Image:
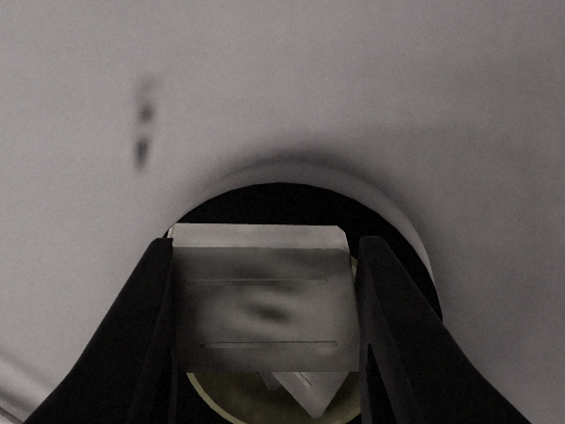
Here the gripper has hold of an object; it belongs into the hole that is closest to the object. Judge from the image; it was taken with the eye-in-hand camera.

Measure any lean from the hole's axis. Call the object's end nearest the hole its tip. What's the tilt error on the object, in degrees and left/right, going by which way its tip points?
8° left

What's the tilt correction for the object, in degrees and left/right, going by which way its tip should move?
8° right

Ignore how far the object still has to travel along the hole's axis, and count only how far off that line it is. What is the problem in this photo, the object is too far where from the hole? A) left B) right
A

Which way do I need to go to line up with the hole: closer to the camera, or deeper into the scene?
Deeper into the scene.

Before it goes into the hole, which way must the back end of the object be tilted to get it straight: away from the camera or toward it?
The back end must be tilted 6° toward the camera.
